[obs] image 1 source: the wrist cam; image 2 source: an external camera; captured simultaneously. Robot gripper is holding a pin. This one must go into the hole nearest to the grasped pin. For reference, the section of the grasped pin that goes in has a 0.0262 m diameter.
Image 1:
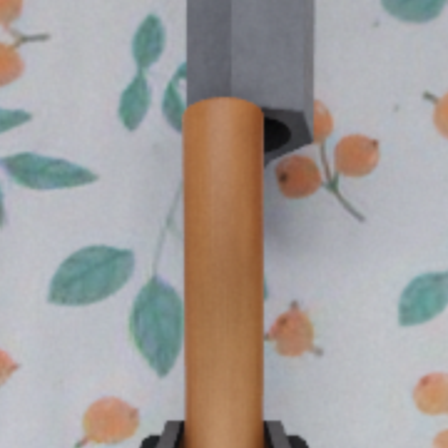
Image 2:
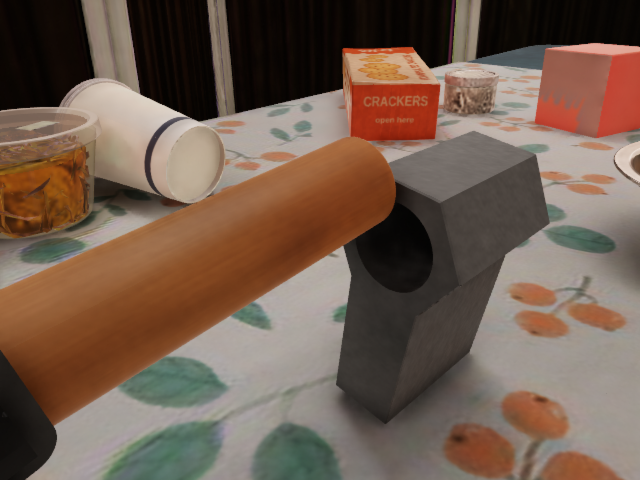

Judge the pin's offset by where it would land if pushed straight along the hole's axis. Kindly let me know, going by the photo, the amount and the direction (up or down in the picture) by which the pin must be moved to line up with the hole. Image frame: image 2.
Down, 20.9 mm
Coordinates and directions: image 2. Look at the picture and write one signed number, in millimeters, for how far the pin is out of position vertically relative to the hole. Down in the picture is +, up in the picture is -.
-20.9 mm
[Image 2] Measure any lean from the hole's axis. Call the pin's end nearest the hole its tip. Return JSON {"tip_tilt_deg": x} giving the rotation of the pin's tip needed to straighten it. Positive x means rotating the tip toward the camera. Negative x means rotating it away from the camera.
{"tip_tilt_deg": -2}
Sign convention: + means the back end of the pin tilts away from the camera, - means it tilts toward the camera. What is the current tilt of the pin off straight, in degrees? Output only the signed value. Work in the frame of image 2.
+2
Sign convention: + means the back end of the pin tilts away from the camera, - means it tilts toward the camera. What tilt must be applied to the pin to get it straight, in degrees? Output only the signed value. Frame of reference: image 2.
-2
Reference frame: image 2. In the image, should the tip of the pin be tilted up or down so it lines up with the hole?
down
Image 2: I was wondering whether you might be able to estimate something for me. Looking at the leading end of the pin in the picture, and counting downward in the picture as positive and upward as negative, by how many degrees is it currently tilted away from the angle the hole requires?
-5°
